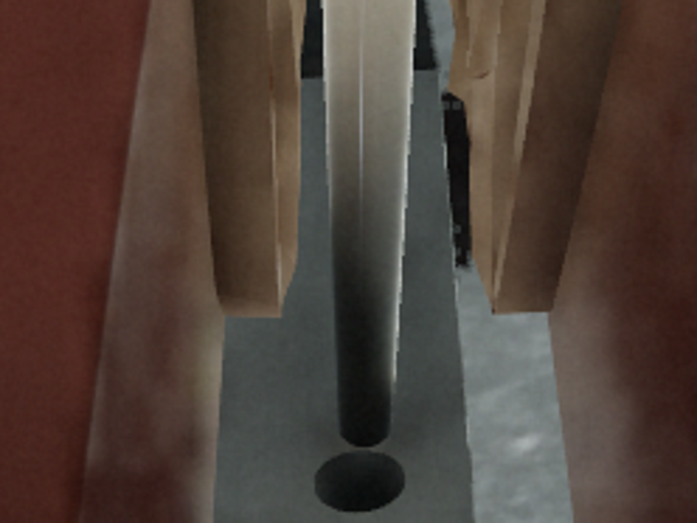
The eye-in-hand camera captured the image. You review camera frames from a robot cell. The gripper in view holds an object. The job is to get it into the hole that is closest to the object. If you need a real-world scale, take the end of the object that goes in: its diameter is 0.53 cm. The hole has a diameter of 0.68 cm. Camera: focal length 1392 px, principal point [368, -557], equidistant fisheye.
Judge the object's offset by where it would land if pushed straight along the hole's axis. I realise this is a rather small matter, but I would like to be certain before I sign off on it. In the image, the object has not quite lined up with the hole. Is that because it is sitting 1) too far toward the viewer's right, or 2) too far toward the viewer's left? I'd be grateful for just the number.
1
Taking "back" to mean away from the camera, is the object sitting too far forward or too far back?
too far back
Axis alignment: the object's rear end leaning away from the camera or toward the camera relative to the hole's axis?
Toward
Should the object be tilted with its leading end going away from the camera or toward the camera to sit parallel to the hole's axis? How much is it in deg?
Toward, 9 degrees
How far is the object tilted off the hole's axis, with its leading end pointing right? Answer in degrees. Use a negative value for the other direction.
-4
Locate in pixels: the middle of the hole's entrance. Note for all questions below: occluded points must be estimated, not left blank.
[359, 481]
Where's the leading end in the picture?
[364, 437]
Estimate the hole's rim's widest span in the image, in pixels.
93 px
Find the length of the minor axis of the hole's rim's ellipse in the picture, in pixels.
62 px
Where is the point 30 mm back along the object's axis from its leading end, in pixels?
[367, 172]
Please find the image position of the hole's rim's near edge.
[363, 512]
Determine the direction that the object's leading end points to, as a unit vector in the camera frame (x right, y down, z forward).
[-0.01, 0.97, 0.23]
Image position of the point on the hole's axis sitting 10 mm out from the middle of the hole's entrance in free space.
[346, 391]
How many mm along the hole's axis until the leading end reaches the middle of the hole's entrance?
0 mm
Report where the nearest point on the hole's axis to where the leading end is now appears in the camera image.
[358, 478]
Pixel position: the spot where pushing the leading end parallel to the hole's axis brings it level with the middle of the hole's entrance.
[364, 439]
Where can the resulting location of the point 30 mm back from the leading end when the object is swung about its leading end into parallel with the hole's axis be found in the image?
[325, 132]
